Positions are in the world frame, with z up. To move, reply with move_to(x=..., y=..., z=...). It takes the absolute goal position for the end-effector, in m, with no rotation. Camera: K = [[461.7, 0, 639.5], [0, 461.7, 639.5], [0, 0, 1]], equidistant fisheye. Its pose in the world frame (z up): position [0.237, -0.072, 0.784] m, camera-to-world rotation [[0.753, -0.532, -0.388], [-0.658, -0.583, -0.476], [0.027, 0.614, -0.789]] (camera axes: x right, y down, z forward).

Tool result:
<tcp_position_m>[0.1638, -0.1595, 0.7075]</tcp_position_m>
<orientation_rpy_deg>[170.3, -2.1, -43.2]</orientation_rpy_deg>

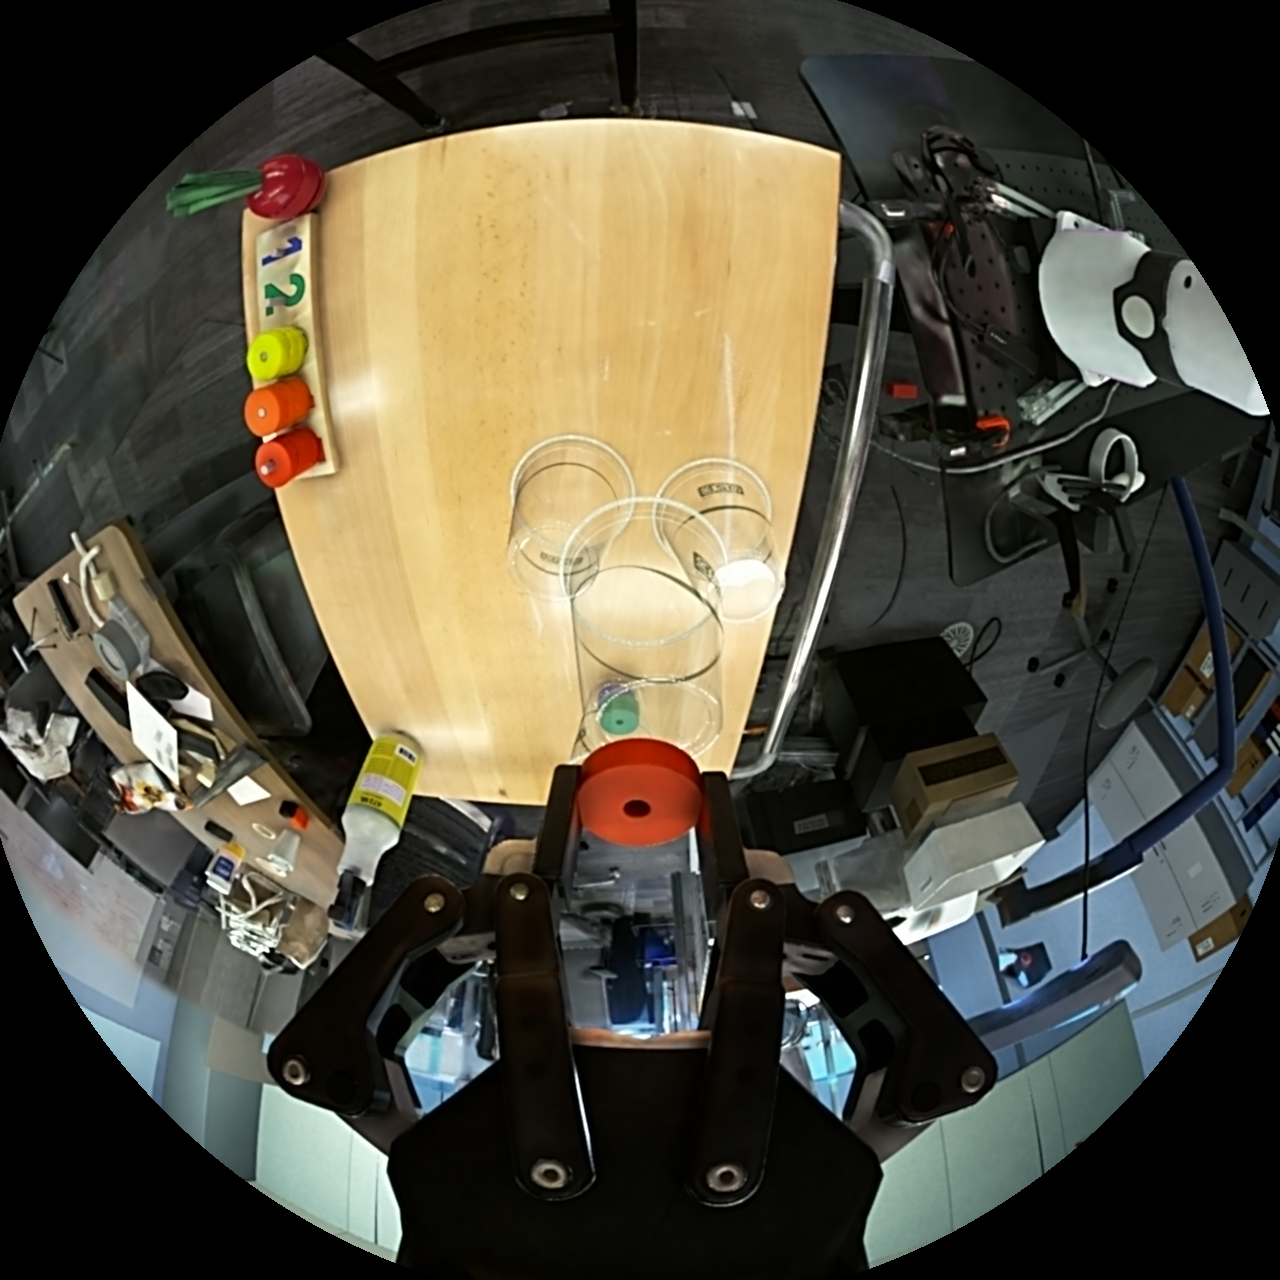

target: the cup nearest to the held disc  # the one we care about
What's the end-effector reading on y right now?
-0.1595
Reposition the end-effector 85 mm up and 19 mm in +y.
move_to(x=0.1638, y=-0.1405, z=0.7925)
